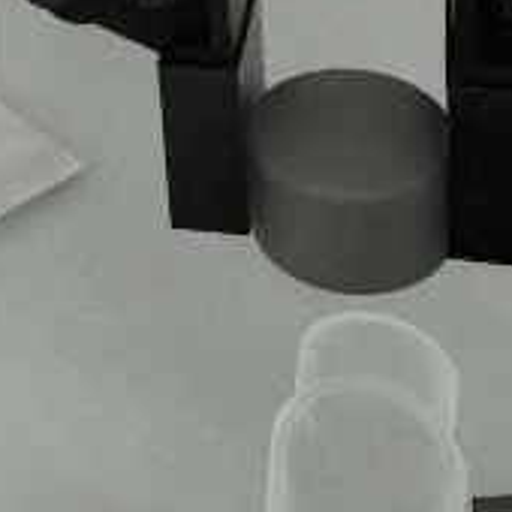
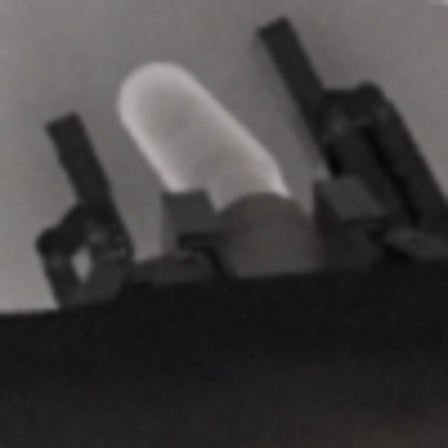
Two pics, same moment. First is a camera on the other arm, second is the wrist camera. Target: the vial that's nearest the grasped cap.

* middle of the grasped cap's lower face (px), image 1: (351,224)
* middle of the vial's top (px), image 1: (378,357)
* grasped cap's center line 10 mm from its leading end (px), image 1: (349,144)
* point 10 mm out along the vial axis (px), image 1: (386,281)
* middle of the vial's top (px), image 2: (252,213)
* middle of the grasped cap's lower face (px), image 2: (257,242)
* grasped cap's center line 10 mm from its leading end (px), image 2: (269,267)
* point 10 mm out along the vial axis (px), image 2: (268,232)
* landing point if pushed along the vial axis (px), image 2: (232,212)
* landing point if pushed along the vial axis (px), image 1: (340,344)
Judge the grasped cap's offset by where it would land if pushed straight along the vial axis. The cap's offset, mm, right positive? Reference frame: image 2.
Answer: -4 mm
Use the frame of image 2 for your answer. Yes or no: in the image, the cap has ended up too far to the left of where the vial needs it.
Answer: Yes
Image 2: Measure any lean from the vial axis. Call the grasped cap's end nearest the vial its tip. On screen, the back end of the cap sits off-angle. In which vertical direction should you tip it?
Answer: Up
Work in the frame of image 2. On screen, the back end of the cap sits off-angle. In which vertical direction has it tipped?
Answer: Down
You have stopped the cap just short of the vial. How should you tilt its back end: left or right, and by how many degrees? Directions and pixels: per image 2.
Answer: Right, 5°
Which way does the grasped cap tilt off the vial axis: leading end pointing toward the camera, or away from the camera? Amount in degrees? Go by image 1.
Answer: away, 3 degrees
